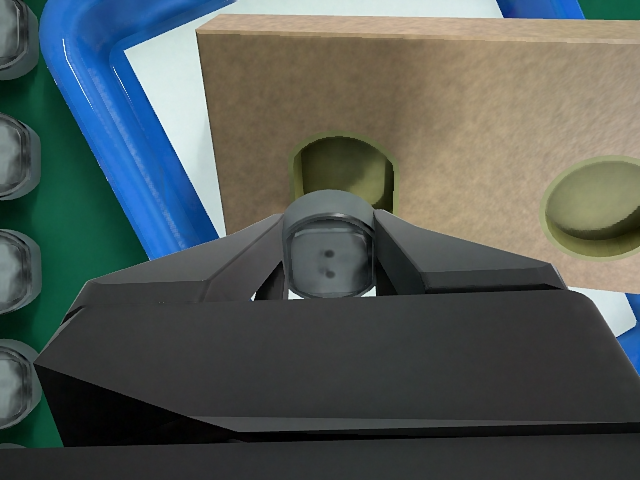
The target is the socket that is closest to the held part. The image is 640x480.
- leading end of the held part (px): [330, 233]
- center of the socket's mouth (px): [342, 189]
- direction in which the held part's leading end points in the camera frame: [0.02, -0.56, 0.83]
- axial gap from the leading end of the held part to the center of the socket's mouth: 15.3 mm
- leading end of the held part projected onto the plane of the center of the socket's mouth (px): [342, 204]
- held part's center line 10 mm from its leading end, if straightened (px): [321, 254]
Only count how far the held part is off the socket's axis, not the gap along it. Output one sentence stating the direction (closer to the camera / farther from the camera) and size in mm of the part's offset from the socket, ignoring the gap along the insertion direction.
The part is 4.8 mm farther from the camera.
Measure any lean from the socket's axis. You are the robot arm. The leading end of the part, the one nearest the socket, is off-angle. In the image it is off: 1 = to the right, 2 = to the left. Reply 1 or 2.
2
